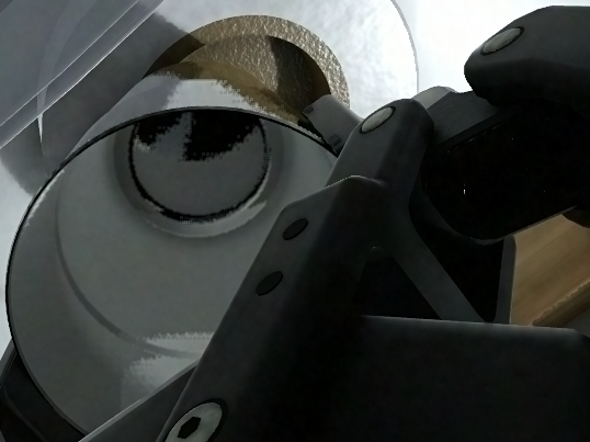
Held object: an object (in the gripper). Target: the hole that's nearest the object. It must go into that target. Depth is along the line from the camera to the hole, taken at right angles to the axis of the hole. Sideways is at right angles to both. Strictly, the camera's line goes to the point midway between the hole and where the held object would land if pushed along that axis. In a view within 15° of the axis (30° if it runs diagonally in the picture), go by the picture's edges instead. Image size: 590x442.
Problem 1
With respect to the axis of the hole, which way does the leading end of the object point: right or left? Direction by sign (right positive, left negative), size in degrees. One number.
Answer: 6
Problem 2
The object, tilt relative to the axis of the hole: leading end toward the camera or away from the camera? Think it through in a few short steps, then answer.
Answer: Leading end at [198, 149]
50 mm back along its center line: [202, 210]
If it were straight, that would be at [248, 245]
The difference has a component of 48.2 px toward the camera
At about 3.44 px/mm, that's 48.2 / 3.44 = 14.0 mm
Its rear end leans asin(14.0 / 50) = 16° that way, so its leading end points away from the camera
So: away
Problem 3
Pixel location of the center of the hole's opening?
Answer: [239, 130]
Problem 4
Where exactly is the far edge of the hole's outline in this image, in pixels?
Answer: [279, 200]
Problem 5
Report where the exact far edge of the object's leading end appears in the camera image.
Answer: [236, 217]
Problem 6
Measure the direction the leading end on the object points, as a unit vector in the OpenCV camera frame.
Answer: [0.00, -0.30, 0.95]
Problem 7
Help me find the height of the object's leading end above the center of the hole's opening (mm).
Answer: 8.9 mm
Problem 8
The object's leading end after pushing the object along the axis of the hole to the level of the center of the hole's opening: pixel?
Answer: [191, 136]
